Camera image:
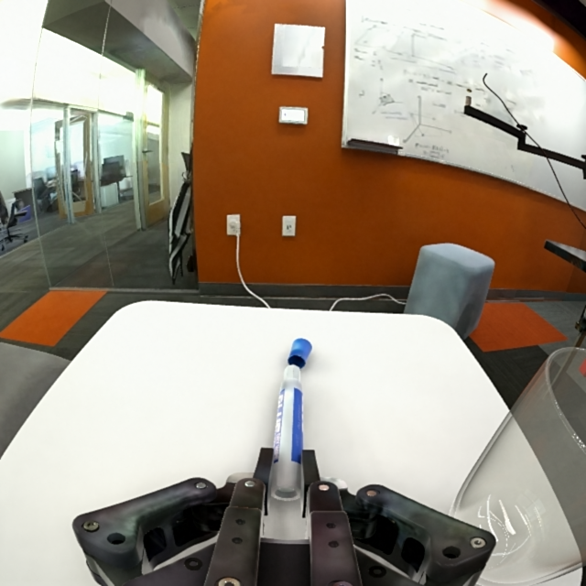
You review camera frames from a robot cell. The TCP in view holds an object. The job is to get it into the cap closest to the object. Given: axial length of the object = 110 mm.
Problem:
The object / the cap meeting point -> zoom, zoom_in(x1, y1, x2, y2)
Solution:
zoom_in(240, 320, 340, 420)
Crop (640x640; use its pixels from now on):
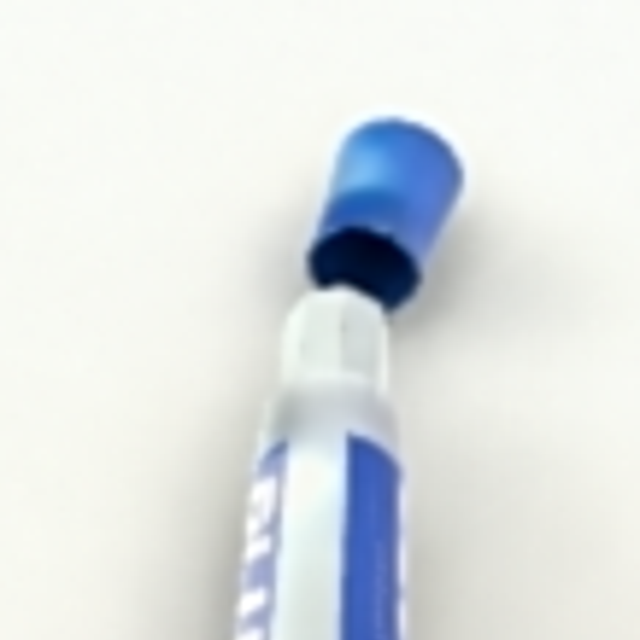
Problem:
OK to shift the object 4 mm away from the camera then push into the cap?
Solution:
Not yet. Swing the object's back end 10° left and 7° away from the camera, pivoting on its leading end. Then make that move, and guide it straight in.
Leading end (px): [336, 328]
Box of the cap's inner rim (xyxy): [311, 226, 415, 310]
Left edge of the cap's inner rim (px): [312, 250]
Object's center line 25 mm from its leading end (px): [330, 454]
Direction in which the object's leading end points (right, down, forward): [0.03, -0.36, 0.93]
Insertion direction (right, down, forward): [0.23, -0.41, 0.88]
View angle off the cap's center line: 40°
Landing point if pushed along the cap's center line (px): [367, 247]
